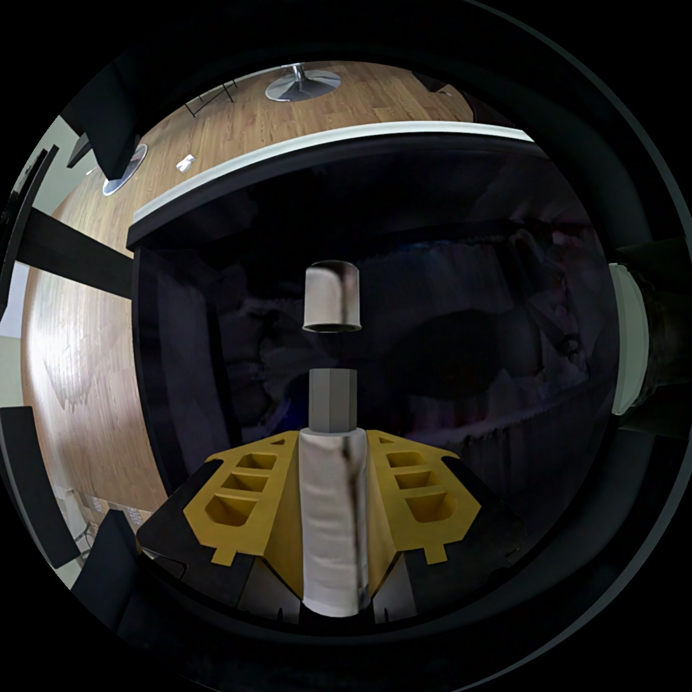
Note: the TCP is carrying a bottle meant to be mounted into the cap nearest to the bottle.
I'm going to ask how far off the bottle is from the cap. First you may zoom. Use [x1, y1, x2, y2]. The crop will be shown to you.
[150, 300, 450, 600]
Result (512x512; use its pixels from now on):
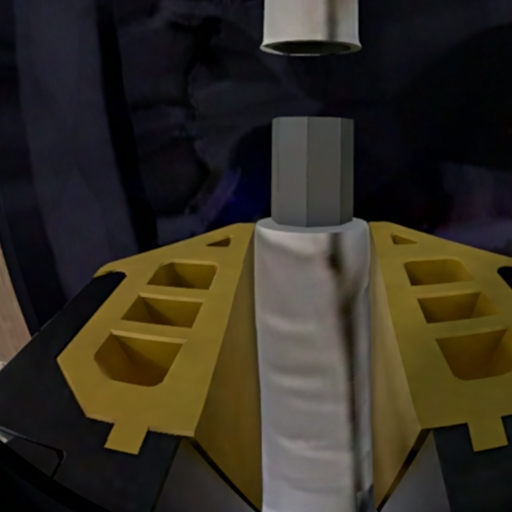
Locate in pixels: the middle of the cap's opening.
[311, 48]
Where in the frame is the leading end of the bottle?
[312, 119]
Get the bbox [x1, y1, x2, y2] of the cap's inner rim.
[270, 41, 350, 54]
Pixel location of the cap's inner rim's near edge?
[311, 41]
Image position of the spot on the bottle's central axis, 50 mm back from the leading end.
[313, 340]
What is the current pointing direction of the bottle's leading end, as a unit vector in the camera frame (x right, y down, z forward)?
[0.00, -0.99, 0.17]
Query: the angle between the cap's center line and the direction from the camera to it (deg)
81 degrees
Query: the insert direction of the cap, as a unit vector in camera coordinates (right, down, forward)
[-0.01, -1.00, 0.09]
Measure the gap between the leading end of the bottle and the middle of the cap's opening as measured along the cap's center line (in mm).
16.3 mm
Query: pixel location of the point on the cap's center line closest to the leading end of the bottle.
[311, 118]
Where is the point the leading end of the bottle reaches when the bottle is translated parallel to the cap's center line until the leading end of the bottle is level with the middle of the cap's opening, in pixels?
[312, 43]
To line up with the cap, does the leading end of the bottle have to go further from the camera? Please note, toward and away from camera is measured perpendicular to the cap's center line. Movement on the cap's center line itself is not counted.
yes
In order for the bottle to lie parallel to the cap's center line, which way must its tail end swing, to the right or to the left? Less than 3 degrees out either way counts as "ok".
ok
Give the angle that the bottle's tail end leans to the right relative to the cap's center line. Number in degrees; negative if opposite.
0
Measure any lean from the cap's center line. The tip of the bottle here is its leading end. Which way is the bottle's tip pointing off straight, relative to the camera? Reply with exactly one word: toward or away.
away
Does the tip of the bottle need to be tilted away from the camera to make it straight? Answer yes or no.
no
